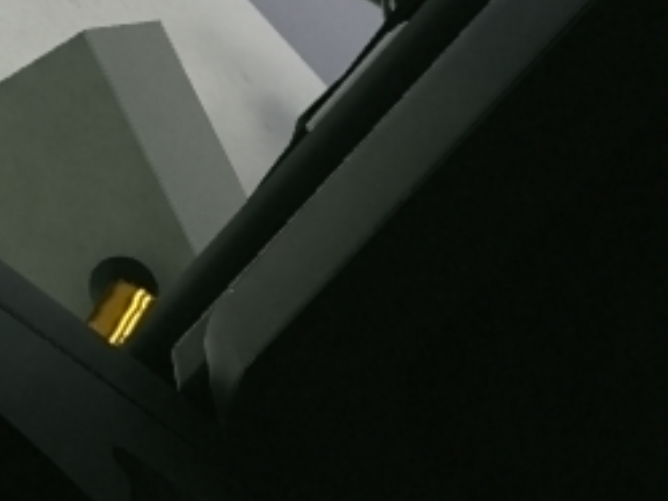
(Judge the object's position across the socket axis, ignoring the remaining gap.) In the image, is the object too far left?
No
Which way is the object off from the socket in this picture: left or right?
right
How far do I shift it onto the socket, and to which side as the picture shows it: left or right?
3.2 mm to the left
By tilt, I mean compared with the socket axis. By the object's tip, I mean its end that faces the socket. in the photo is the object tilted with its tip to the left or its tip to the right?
right
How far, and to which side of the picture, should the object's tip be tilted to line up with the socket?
10.9° to the left
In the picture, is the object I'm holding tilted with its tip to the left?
No
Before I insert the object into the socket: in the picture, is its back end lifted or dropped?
Dropped
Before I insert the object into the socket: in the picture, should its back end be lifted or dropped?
Lifted
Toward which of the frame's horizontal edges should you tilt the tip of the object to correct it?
Toward the bottom edge
